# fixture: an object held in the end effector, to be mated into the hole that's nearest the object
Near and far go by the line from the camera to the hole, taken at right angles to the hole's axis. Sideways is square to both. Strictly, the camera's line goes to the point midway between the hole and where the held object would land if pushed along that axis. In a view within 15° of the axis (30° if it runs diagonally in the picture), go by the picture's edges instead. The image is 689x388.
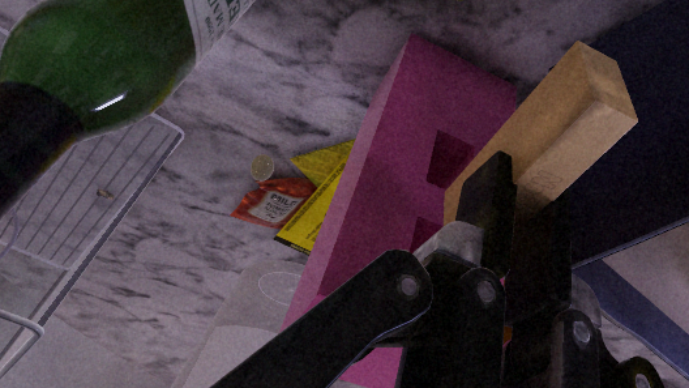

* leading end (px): (461, 228)
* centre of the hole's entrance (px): (433, 260)
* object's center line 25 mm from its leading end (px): (502, 186)
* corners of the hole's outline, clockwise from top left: (417, 215), (462, 234), (451, 308), (400, 290)
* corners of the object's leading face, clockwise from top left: (444, 191), (479, 204), (481, 269), (441, 256)
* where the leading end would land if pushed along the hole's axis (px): (433, 258)

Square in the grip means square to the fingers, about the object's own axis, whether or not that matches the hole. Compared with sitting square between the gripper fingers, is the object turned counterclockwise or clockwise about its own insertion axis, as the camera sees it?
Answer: Counterclockwise

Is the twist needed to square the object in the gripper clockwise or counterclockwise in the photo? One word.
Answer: clockwise

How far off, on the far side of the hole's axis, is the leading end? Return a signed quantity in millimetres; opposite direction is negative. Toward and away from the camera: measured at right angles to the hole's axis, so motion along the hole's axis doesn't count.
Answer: 0.3

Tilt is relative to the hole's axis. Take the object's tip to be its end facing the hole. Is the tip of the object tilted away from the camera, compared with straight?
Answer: No

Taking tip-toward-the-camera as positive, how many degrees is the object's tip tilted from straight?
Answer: 4 degrees

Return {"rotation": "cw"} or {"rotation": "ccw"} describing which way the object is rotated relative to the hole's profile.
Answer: {"rotation": "ccw"}

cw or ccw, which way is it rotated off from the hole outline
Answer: ccw
